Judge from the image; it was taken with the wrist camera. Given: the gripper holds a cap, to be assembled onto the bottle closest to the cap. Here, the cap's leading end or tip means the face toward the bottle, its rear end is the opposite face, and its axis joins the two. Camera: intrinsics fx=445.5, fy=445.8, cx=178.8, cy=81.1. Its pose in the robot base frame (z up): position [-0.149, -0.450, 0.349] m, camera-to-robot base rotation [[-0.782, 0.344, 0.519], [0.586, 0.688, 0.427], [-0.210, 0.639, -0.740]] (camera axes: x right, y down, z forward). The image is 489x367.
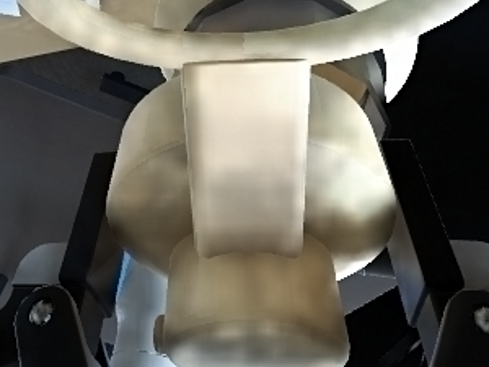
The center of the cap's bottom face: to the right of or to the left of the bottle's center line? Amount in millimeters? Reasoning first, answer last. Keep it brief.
Leading end at (243, 157), bottle at (269, 133)
Gap along the axis ≈ 6.0 mm
Pushed straight on, it lands at (245, 141)
Its miss has a component of 23.5 px to the left
Scale that way ≈ 3.49 px/mm
Offset = 23.5 / 3.49 = 6.7 mm
So: 6.7 mm left
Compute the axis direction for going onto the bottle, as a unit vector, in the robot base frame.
[0.00, 0.00, -1.00]
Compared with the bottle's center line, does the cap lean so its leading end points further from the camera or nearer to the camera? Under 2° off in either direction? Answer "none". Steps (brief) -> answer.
Leading end at (243, 157)
30 mm back along its center line: (247, 255)
If it were straight, that would be at (230, 254)
The difference has a component of 0.3 px nearer to the camera
At about 2.18 px/mm, that's 0.3 / 2.18 = 0.1 mm
Its rear end leans asin(0.1 / 30) = 0° that way
So: none
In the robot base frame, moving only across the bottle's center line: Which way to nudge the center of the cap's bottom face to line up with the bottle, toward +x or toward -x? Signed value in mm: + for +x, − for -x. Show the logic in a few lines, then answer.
Move to the right ≈ 6.7 mm, along [-0.82, 0.57, 0.00]
Move further from the camera ≈ -4.5 mm, along [0.57, 0.82, 0.00]
x: 6.7 × -0.82 + -4.5 × 0.57 = -8.1 mm
So: -8.1
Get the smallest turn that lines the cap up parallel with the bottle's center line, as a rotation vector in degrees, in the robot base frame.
[4, 7, 0]
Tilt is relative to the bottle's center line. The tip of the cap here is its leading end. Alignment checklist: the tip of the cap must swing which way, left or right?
right
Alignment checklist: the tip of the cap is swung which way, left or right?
left
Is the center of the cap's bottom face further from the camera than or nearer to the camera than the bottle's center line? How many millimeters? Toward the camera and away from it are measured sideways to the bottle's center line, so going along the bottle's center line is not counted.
4.5 mm further
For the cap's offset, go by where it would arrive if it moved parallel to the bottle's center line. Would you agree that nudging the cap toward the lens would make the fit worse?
No
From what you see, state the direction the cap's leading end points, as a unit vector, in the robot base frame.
[0.11, -0.07, -0.99]
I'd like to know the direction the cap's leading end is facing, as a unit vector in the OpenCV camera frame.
[0.08, -0.64, 0.76]
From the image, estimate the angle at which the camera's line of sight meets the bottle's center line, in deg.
46
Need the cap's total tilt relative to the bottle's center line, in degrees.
8
